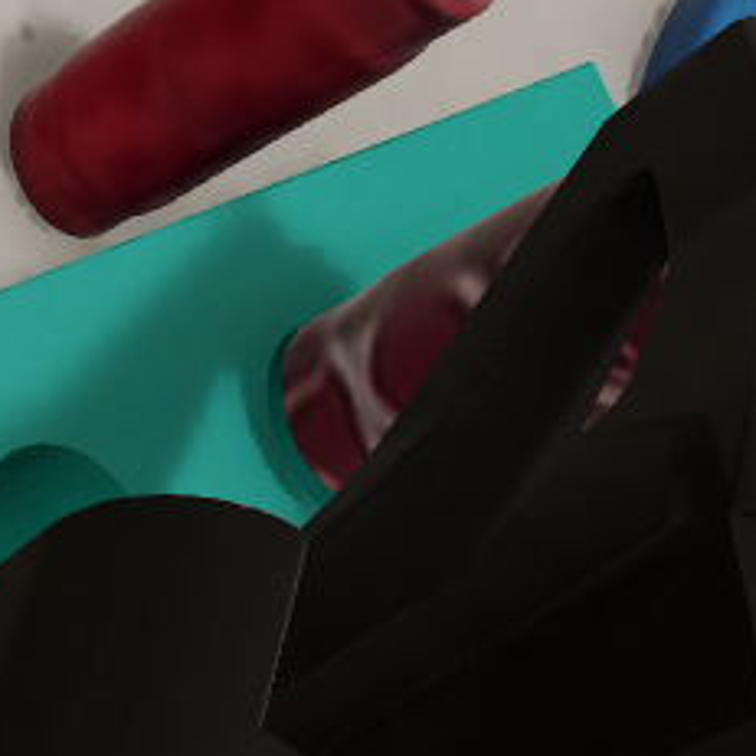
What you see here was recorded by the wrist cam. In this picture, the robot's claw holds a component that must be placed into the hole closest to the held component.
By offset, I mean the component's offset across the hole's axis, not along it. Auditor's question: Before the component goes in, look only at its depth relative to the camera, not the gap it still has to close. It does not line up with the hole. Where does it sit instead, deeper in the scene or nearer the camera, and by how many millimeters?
Nearer the camera, 2.6 mm

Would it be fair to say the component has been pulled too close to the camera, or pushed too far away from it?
pulled

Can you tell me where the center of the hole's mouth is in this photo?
(348, 424)

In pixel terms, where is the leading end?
(352, 416)

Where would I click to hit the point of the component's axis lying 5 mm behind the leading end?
(390, 397)

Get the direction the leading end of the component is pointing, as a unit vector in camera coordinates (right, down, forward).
[-0.58, 0.34, 0.74]

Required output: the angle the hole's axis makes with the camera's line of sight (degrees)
39

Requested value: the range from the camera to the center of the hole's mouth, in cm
21.1 cm

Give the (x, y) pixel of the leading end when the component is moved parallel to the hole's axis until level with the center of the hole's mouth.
(322, 429)
